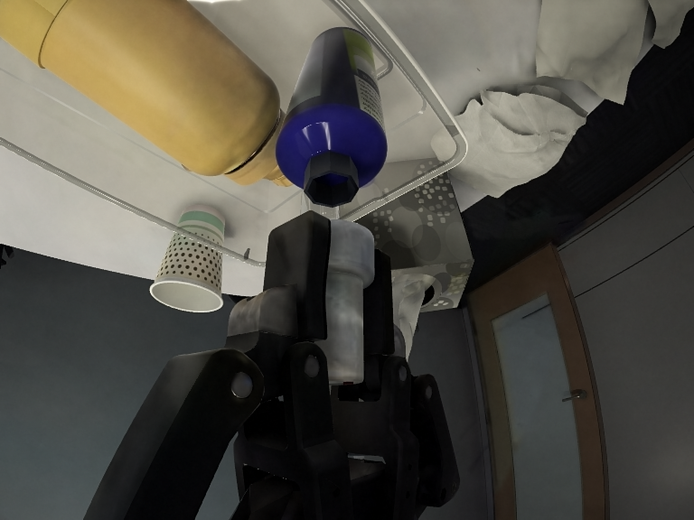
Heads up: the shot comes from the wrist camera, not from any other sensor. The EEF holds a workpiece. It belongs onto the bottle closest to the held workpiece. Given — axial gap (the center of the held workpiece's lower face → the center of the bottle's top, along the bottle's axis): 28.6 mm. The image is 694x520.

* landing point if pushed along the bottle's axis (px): (331, 181)
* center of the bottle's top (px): (331, 190)
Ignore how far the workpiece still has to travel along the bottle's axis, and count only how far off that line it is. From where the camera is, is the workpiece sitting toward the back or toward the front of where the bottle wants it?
front
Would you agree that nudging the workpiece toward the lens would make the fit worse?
Yes
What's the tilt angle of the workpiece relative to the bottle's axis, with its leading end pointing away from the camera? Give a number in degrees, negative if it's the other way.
-4
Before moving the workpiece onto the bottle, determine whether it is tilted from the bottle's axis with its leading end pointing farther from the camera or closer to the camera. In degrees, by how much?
4° closer
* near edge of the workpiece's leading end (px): (332, 218)
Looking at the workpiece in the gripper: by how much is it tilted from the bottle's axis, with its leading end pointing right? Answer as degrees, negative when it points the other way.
1
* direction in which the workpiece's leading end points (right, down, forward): [-0.03, -0.90, 0.44]
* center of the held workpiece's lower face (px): (333, 241)
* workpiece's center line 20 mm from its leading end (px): (334, 295)
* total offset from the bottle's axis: 5 mm
